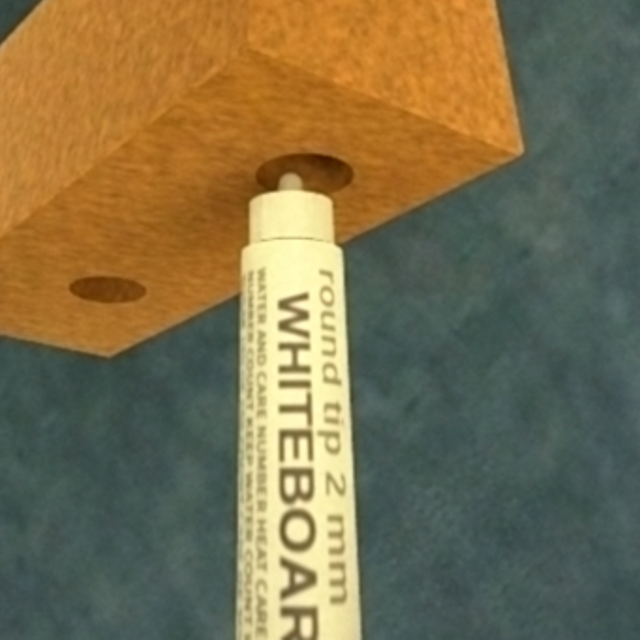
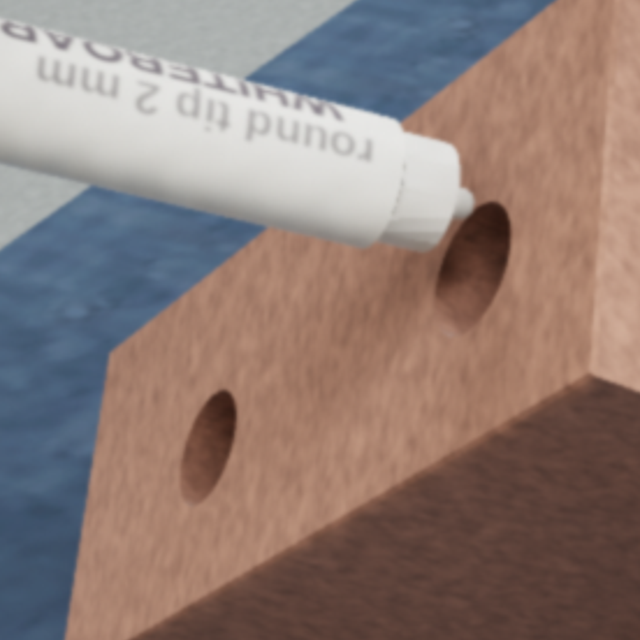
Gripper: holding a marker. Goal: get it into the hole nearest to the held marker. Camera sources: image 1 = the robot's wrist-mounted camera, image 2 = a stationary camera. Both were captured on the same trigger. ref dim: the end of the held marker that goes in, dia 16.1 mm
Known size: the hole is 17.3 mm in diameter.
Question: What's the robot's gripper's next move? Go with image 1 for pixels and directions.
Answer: Swing the marker's back end 6.5° nearer to the camera, pivoting on its leading end. Move the marker 2.4 mm to the right and 6.6 mm further from the camera. Then push it straight in.
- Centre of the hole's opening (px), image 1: x=304, y=175
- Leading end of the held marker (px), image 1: x=290, y=173
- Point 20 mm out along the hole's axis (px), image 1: x=307, y=291
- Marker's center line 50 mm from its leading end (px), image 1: x=296, y=527
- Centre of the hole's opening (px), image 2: x=472, y=268
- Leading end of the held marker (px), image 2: x=472, y=207
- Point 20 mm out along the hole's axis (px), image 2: x=329, y=217
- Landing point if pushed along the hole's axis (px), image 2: x=492, y=214
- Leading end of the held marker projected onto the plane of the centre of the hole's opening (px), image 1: x=290, y=158

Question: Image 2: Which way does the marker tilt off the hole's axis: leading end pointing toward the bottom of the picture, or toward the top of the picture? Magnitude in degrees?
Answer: Up, 6.2°

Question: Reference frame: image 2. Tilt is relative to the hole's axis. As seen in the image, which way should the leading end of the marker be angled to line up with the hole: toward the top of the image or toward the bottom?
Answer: bottom
